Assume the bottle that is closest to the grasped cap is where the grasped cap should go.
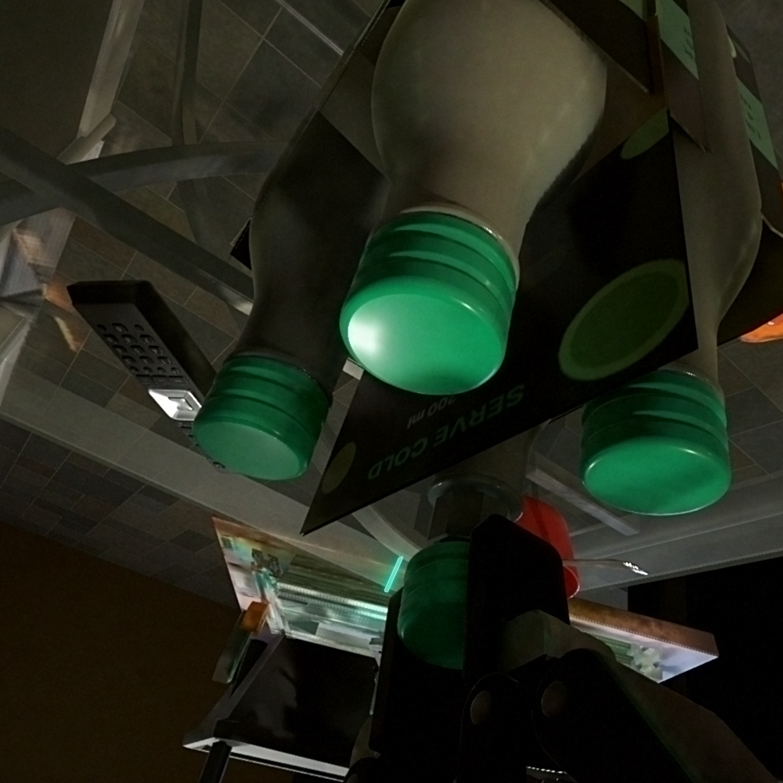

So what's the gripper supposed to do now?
Tilt the grasped cap's rear end 4.8 degrees left and 16.7 degrees away from the camera, pivoting on its leading end. Shift the grasped cap 9 mm away from the camera. Then slide it straight on.
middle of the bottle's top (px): (465, 551)
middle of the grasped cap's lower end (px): (460, 577)
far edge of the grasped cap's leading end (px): (456, 609)
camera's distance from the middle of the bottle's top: 16.2 cm
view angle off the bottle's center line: 67.7 degrees
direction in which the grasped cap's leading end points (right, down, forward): [0.09, -0.58, 0.81]
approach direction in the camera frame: [0.19, -0.77, 0.60]
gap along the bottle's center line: 10 mm
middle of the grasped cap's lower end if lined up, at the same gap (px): (459, 591)
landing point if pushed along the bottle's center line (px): (467, 536)
